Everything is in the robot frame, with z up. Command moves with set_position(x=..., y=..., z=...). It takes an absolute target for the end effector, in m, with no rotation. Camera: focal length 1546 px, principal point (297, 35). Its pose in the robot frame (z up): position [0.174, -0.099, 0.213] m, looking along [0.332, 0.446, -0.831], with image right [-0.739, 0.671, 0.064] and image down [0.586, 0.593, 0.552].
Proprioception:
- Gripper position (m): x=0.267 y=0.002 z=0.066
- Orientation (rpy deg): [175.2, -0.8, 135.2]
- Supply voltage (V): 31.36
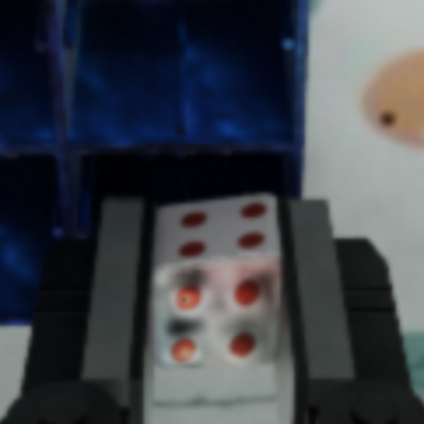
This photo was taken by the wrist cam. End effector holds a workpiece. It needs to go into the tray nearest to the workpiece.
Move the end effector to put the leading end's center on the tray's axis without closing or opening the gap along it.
set_position(x=0.271, y=0.000, z=0.066)
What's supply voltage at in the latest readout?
31.36 V
